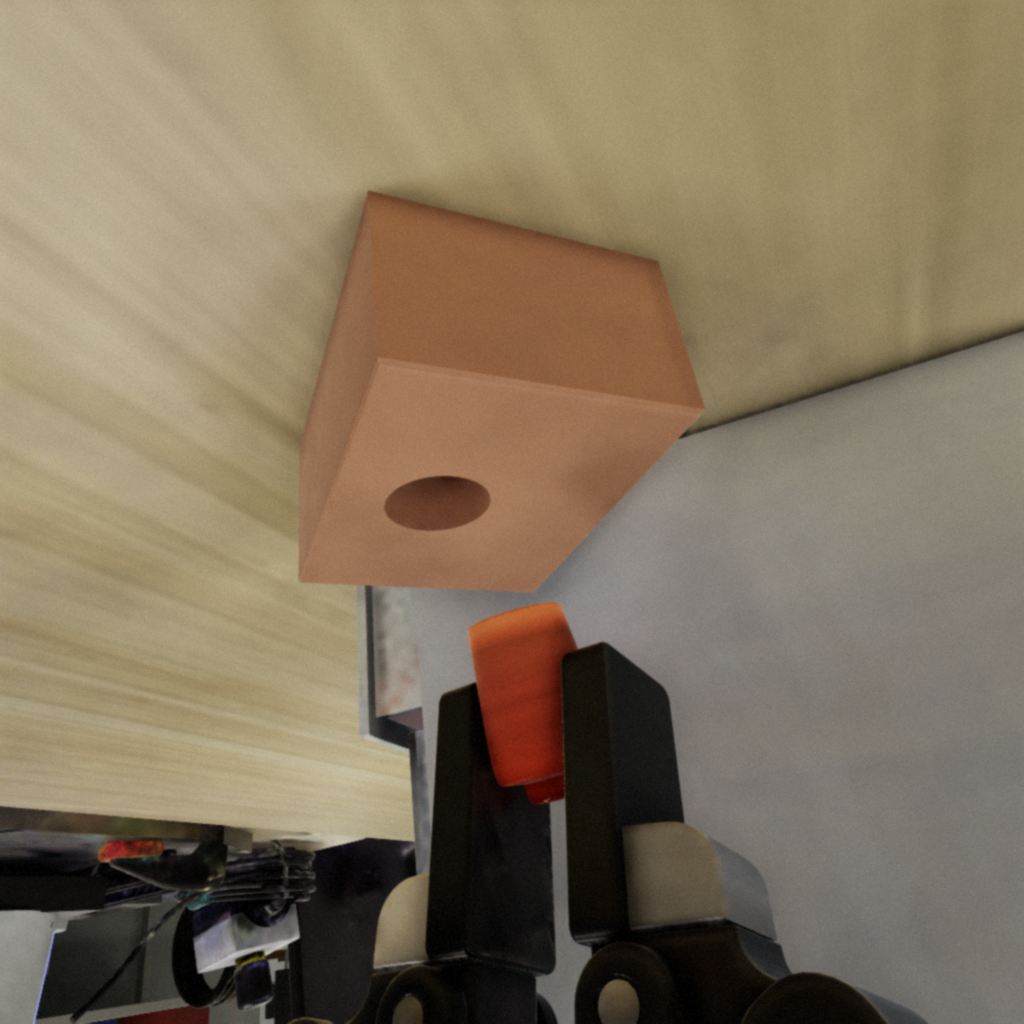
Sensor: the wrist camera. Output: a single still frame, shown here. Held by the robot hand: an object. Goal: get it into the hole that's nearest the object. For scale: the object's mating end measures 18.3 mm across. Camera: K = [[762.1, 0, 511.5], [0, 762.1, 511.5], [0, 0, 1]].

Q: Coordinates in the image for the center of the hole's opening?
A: (437, 504)

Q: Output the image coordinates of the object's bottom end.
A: (513, 617)

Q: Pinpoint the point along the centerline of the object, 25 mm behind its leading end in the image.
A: (558, 775)

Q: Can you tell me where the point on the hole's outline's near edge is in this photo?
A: (432, 476)

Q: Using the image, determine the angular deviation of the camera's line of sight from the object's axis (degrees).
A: 81 deg

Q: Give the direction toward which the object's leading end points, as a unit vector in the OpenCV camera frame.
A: [-0.27, -0.92, 0.28]

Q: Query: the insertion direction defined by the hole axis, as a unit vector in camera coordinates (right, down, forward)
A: [-0.13, -0.86, 0.49]

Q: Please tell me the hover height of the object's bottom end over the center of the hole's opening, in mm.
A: 24.1 mm

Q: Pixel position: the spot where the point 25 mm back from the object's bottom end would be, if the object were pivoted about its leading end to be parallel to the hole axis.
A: (536, 777)

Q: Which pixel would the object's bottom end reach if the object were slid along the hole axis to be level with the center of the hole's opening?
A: (495, 489)

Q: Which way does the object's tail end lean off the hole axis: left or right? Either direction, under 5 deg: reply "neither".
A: Right

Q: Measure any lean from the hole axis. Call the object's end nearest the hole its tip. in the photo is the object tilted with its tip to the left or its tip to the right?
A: left

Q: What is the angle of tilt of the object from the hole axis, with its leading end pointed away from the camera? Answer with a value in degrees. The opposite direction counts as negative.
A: -12

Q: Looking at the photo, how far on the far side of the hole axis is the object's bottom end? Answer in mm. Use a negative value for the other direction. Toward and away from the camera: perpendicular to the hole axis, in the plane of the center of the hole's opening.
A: -2.8
